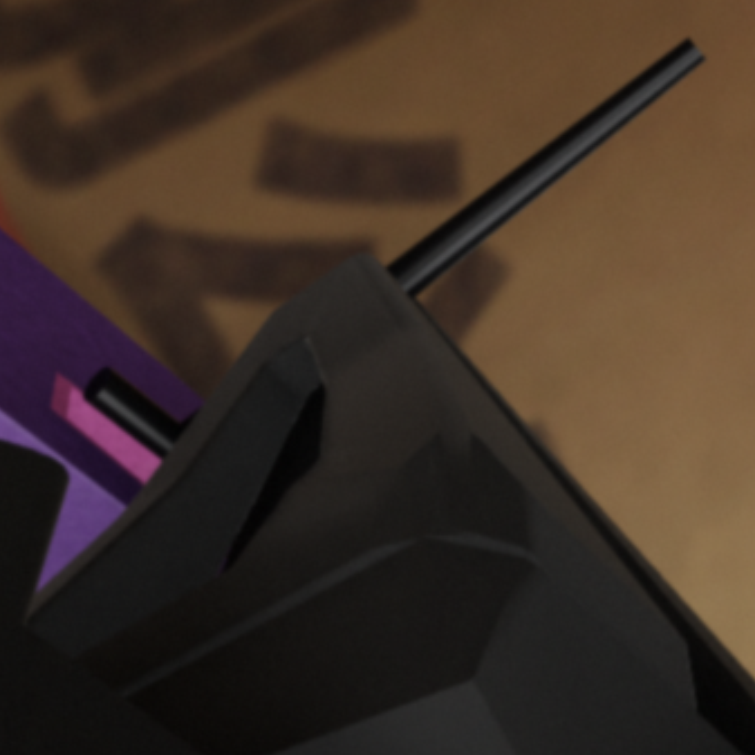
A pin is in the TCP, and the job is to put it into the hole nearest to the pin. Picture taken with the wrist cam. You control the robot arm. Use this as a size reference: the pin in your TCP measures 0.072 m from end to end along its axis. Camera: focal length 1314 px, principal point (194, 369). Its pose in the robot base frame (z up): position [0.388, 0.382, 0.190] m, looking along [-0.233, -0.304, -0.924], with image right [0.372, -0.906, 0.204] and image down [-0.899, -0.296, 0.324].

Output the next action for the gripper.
Shift the pin 2.2 mm further from the camera. Then guide it straight in.
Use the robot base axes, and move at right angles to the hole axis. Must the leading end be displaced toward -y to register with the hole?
Yes
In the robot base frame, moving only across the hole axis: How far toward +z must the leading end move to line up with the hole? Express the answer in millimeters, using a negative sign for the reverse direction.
-1.8
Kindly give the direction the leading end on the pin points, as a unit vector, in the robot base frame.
[-0.88, 0.35, -0.32]
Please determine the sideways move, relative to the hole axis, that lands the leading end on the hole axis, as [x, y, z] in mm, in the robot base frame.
[0.2, -1.2, -1.8]
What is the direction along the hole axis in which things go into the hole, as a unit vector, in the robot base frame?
[-0.86, 0.36, -0.36]
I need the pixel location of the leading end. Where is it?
(170, 463)
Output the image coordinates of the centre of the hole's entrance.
(158, 472)
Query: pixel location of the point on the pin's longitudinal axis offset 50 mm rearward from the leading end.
(510, 195)
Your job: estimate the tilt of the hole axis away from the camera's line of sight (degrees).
61°
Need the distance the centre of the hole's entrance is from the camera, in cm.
15.9 cm
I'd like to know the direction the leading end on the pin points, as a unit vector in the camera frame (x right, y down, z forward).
[-0.71, 0.58, 0.39]
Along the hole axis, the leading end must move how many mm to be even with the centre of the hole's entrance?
3.2 mm
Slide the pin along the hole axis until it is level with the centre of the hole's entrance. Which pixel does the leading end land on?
(151, 477)
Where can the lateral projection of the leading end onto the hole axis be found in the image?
(177, 458)
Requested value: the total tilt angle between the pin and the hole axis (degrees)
2°
